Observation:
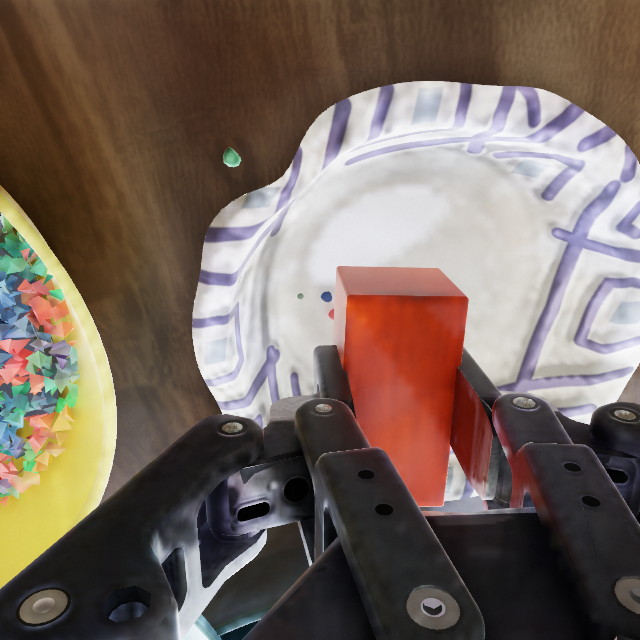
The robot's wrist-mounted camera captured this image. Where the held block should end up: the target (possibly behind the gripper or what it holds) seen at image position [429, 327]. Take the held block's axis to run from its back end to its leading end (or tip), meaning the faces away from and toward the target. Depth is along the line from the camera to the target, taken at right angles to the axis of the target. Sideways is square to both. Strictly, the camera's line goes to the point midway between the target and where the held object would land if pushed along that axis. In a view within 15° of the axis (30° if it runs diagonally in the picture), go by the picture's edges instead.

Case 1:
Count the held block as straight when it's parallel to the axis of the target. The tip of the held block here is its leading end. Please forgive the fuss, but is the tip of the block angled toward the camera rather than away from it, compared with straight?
No
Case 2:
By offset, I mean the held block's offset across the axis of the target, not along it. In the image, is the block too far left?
Yes
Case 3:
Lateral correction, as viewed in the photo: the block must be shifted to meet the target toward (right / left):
Right
